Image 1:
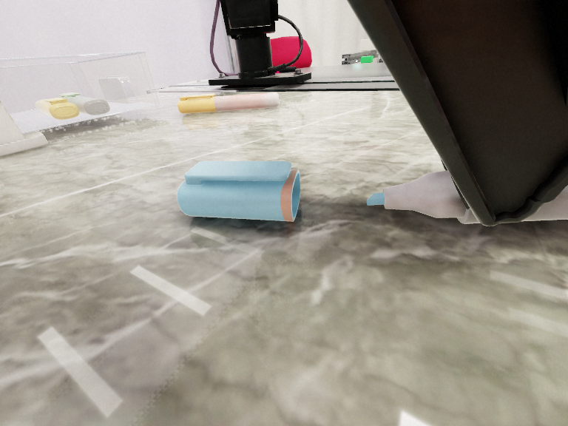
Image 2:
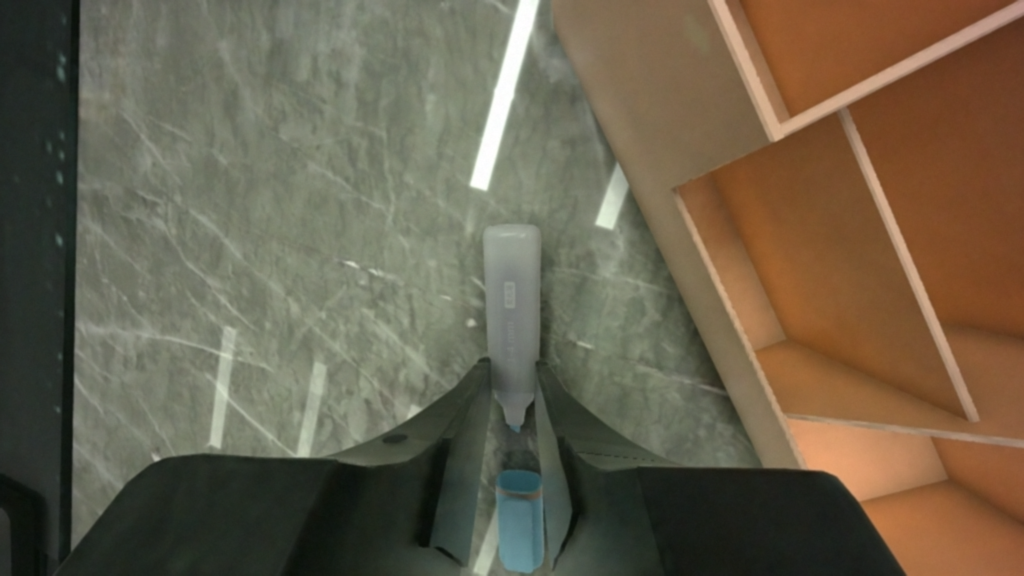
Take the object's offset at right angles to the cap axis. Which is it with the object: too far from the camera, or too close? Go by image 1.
Too far from the camera, 2 mm.

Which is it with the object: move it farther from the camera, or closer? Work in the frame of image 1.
Move it closer to the camera, 2 mm.

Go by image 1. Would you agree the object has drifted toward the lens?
No

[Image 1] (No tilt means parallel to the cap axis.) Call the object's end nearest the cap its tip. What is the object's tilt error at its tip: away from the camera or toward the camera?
The tip is off by 7° away from the camera.

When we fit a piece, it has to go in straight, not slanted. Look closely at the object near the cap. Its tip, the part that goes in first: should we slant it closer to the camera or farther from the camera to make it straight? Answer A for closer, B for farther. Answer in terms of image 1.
A

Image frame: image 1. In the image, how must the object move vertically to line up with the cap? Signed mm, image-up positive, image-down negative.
+2 mm

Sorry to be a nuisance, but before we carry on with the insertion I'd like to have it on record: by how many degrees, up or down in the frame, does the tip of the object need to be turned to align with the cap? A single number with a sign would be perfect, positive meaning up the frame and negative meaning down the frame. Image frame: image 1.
+7°

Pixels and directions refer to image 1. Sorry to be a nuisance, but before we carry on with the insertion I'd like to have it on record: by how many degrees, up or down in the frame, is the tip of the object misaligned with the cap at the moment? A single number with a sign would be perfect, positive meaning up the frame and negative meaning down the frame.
-7°
